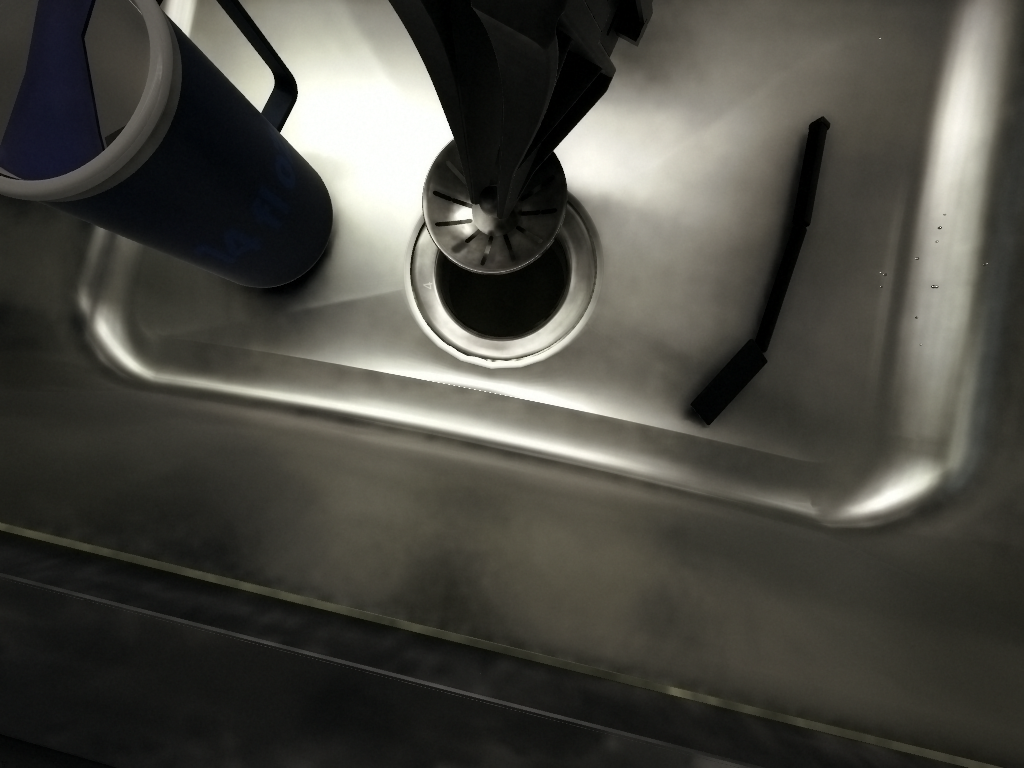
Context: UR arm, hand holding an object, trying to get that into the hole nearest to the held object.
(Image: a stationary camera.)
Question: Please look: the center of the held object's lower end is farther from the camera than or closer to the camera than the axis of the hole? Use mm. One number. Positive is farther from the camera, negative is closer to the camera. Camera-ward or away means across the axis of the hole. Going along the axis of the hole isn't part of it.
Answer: 31.8
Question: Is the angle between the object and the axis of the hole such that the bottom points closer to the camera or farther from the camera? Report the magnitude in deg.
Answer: 3 degrees farther
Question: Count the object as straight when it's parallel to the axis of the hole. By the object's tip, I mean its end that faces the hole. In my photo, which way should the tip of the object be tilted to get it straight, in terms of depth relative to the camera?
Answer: Toward the camera
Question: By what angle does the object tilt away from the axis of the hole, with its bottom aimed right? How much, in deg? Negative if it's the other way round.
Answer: 3
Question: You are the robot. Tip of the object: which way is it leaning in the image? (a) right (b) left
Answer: a
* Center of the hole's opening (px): (501, 268)
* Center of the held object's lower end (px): (497, 212)
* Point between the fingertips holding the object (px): (490, 211)
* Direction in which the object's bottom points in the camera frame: [0.10, -0.04, 0.99]
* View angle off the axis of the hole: 21 degrees
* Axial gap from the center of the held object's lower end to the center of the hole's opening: 5.8 mm
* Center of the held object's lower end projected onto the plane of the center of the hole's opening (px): (498, 217)
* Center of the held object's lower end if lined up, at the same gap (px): (500, 264)
